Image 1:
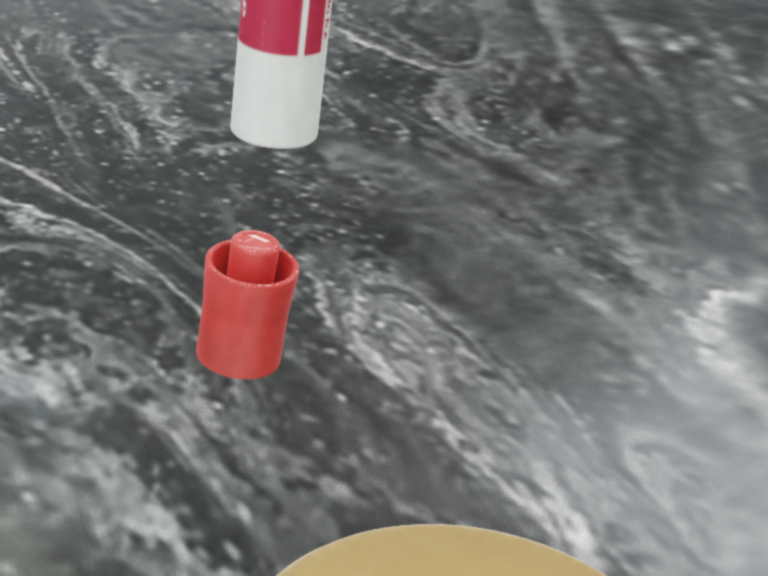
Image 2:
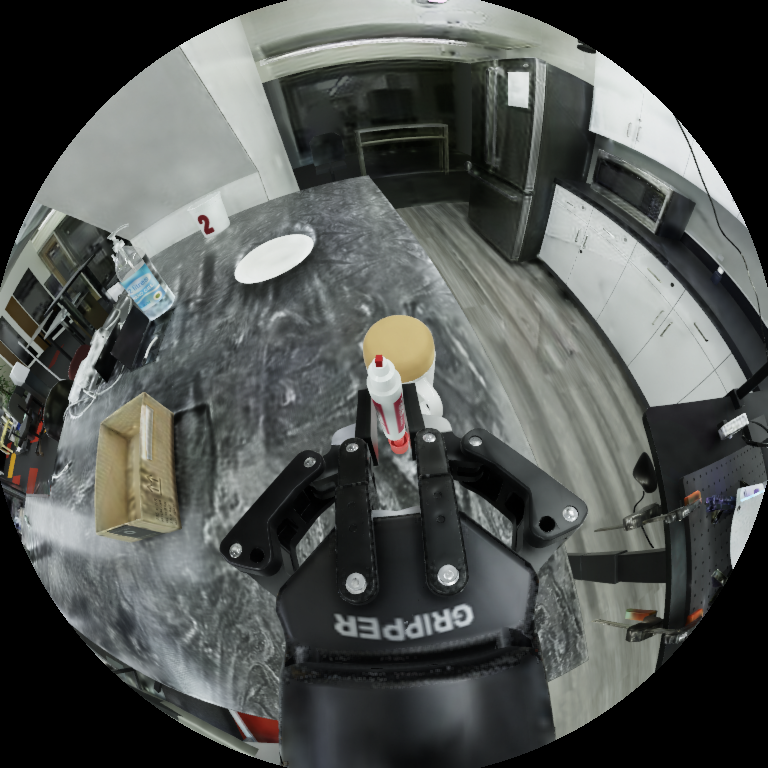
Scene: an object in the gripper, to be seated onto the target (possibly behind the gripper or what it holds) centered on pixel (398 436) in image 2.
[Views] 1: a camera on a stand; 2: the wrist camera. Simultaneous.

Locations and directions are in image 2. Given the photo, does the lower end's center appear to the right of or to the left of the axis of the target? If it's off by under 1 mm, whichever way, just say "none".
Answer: Left
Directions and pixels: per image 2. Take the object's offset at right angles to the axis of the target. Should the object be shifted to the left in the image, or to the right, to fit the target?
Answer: It should be shifted to the right.
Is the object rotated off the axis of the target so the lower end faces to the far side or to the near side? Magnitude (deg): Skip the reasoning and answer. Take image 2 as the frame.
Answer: 6 deg to the far side
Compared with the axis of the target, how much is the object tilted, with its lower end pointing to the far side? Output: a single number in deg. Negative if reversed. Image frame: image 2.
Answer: 6
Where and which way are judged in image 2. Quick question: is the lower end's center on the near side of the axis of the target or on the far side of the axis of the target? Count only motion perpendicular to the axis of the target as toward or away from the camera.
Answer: Near side
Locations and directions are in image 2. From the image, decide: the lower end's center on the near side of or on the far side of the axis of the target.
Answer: Near side
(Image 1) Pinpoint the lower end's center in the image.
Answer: (273, 133)
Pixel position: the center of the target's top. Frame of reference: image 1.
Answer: (255, 241)
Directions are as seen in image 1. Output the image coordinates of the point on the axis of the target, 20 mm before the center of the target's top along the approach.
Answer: (269, 151)
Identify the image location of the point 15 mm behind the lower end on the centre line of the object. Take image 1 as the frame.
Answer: (280, 60)
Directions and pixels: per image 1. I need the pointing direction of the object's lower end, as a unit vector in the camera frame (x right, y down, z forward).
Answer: [-0.11, 0.90, 0.41]
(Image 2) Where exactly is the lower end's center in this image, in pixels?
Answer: (394, 430)
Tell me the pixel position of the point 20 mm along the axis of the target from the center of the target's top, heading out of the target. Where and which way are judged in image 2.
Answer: (396, 427)
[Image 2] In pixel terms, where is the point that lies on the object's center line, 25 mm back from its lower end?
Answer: (392, 421)
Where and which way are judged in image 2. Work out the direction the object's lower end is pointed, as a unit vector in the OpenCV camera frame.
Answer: [0.09, 0.42, 0.90]
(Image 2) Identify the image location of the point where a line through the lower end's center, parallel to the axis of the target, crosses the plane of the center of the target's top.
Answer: (396, 439)
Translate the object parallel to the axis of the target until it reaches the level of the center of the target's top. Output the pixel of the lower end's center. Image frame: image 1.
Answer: (258, 232)
